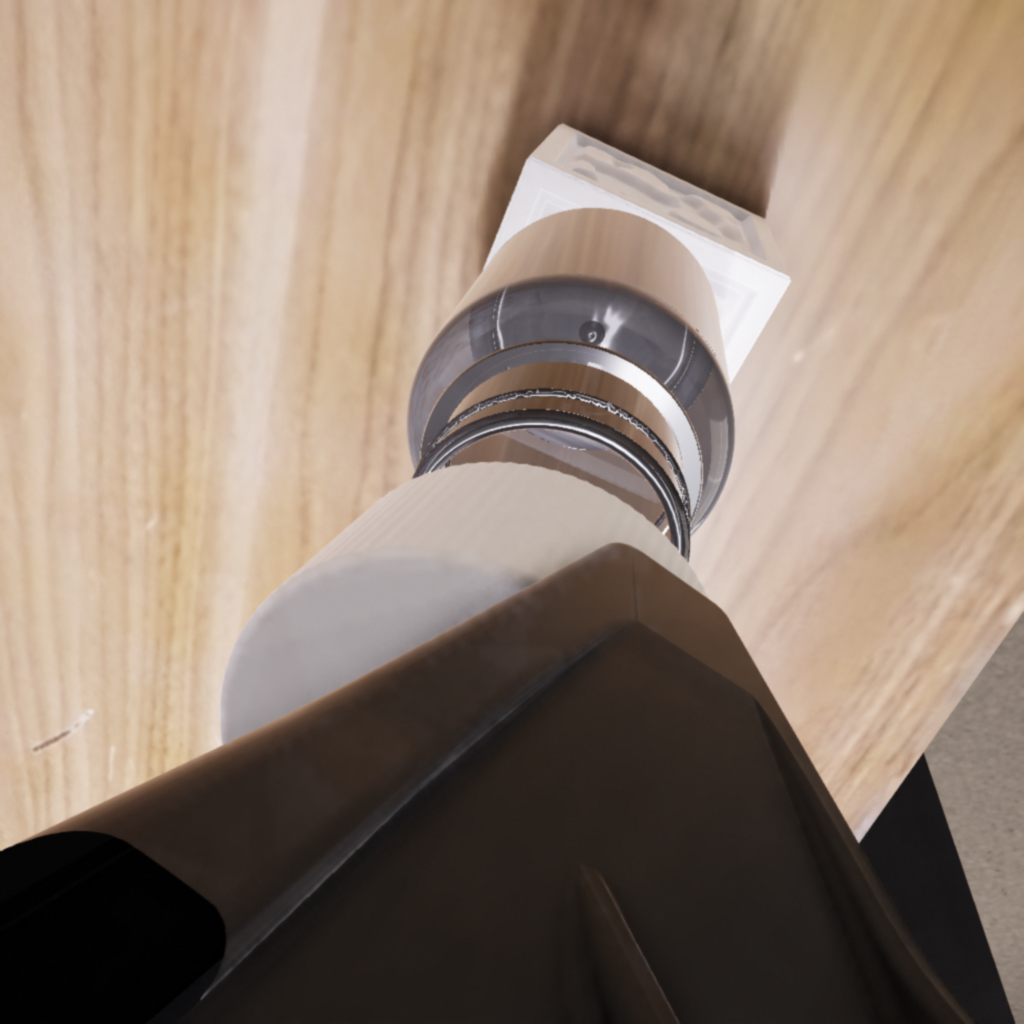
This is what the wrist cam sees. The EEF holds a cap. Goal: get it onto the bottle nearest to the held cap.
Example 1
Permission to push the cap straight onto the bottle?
Not yet. Tilt the cap's tail end 8.6 degrees right and 5.6 degrees farther from the camera, pivoting on its leading end. Move the cap 2 mm farther from the camera. Then push it straight on.
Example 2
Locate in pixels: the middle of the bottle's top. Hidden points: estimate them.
(541, 548)
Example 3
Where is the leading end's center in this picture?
(514, 658)
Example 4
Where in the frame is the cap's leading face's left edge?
(326, 594)
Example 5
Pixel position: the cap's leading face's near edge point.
(562, 471)
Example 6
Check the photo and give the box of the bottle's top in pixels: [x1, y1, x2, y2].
[398, 412, 690, 664]
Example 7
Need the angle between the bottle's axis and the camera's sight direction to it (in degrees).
32.3
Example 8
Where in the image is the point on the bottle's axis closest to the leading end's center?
(510, 679)
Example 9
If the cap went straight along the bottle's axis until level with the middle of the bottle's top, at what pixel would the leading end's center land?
(544, 530)
